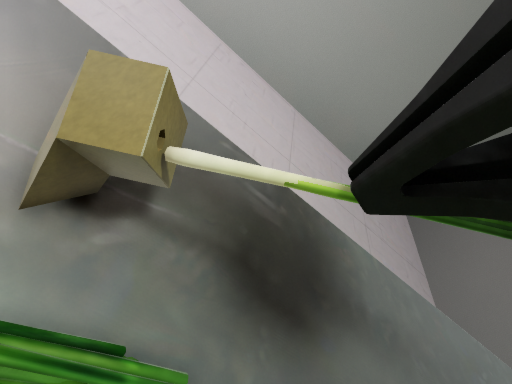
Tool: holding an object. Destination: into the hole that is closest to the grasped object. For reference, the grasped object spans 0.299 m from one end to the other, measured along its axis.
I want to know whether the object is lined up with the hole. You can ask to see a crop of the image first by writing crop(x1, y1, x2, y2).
crop(130, 90, 250, 210)
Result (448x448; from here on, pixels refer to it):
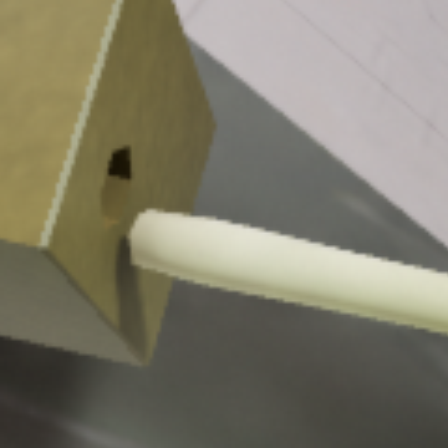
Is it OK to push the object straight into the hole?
No. Shift the object 4 mm toward the top of the picture and 4 mm to the near side. Then push it straight in.
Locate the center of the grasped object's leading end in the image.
[128, 234]
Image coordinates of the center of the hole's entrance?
[116, 187]
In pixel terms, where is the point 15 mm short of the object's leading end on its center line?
[275, 266]
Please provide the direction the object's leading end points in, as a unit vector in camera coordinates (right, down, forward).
[-0.98, -0.21, 0.00]
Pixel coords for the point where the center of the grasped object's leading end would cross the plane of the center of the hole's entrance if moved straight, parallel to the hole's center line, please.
[118, 231]
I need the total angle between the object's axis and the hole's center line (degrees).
1
